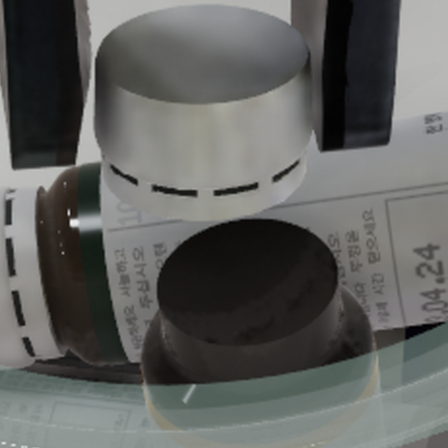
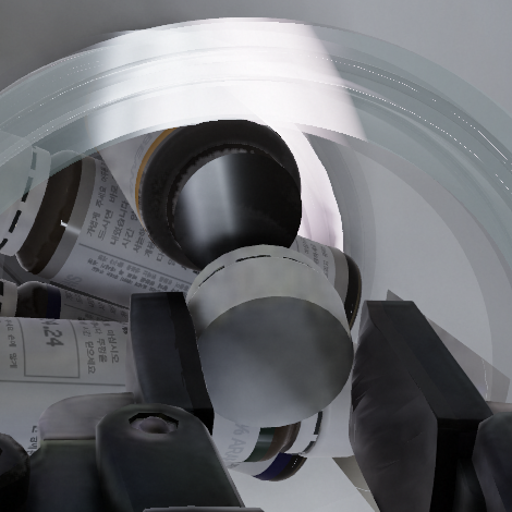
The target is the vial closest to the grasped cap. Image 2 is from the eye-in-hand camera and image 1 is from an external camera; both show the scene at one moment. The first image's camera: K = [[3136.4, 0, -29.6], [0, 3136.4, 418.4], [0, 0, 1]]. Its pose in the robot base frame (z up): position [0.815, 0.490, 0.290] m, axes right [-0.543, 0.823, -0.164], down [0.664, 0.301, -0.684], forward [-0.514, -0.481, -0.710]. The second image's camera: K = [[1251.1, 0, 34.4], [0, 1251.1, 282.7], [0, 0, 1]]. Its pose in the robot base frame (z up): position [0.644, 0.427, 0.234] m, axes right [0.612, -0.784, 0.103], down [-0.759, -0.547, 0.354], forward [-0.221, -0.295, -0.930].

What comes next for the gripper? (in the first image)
Swing the grasped cap's back end 7° to the left and 11° toward the viewer, pivoting on its leading end. Move the grasped cap 2.6 mm to the right and 11.8 mm toward the viewer. Then push it straight on.
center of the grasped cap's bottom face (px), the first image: [203, 169]
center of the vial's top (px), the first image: [246, 280]
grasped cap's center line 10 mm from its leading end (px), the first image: [202, 82]
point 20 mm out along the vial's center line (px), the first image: [225, 130]
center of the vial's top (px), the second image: [238, 216]
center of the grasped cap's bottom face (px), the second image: [258, 308]
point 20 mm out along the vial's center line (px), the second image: [279, 265]
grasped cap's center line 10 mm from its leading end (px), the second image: [268, 349]
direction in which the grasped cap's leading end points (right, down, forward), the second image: [0.02, -0.52, 0.85]
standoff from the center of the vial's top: 5.1 mm
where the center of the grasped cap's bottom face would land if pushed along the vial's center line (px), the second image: [248, 295]
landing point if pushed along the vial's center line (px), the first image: [209, 206]
